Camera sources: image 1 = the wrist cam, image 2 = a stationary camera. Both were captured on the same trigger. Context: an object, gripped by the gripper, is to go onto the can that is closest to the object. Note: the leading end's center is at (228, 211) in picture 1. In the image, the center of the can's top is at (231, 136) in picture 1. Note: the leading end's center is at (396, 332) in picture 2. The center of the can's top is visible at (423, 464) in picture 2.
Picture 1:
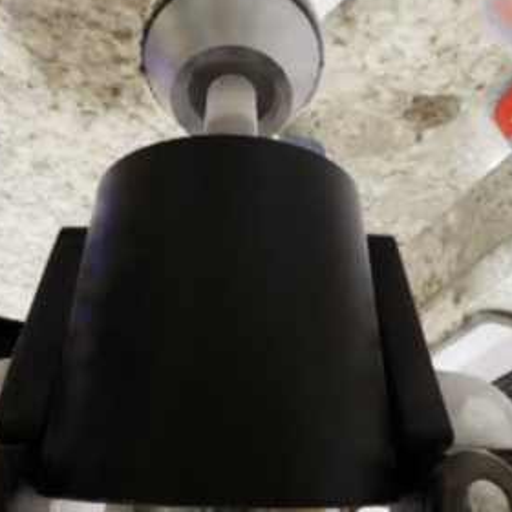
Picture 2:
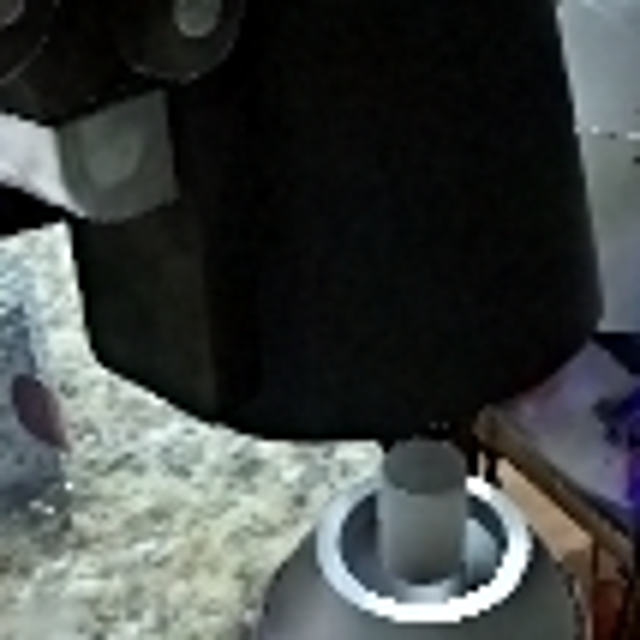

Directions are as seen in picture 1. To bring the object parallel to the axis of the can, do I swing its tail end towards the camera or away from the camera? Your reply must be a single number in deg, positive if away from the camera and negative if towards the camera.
-16
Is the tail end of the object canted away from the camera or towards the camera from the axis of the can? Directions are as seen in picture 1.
away
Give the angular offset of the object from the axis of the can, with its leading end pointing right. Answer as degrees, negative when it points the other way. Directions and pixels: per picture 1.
1
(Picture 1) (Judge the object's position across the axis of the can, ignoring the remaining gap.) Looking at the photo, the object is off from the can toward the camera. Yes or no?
No
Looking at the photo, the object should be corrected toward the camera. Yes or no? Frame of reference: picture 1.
Yes
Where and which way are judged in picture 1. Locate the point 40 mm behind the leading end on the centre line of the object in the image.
(221, 439)
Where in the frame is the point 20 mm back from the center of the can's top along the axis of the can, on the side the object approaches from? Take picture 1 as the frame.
(230, 198)
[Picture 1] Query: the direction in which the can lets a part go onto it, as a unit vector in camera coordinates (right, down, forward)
[0.00, -0.67, 0.74]
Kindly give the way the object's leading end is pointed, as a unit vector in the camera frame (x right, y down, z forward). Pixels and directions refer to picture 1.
[0.02, -0.85, 0.53]
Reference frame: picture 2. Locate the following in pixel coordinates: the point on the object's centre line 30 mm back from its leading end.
(340, 95)
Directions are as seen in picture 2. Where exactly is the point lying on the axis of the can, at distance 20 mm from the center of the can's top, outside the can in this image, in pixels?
(425, 339)
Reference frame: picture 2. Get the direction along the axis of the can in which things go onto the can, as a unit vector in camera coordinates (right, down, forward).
[0.00, 0.80, 0.60]
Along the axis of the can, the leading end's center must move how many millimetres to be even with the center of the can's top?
19.1 mm
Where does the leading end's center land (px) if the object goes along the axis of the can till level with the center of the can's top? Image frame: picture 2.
(397, 450)
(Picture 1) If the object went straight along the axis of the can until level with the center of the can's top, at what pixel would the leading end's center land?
(229, 152)
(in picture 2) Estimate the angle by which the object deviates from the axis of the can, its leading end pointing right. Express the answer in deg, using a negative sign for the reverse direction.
12
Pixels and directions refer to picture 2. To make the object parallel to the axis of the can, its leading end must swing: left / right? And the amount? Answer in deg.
left, 12°
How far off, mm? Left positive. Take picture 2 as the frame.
3.5 mm
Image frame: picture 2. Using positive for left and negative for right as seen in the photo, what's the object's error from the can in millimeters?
+3.5 mm
